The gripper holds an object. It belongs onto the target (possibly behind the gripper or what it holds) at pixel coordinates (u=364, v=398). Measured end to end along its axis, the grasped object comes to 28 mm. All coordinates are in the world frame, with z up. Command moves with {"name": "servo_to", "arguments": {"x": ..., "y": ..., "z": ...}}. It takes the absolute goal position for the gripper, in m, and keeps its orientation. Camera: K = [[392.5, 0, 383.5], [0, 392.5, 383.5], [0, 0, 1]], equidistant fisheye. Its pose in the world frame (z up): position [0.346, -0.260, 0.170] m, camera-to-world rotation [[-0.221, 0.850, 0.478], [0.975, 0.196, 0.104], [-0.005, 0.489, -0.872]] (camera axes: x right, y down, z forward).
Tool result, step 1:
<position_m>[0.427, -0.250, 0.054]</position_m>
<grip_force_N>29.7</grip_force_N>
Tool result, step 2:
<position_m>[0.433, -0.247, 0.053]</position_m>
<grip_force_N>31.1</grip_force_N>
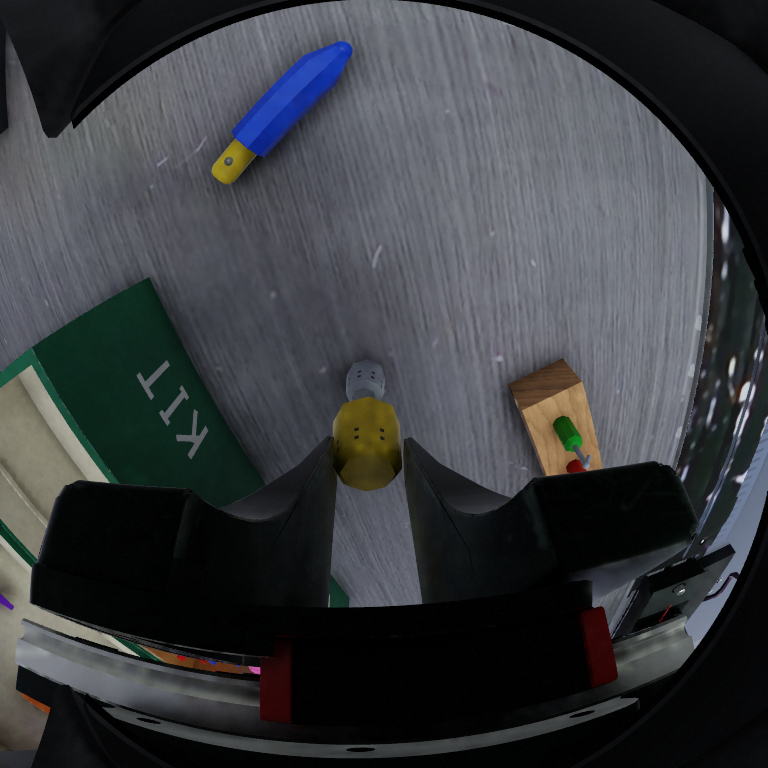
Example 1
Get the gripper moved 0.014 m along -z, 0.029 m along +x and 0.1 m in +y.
{"name": "servo_to", "arguments": {"x": 0.462, "y": -0.147, "z": 0.039}}
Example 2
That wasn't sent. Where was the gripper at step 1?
[0.427, -0.250, 0.054]
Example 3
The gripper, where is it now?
[0.433, -0.247, 0.053]
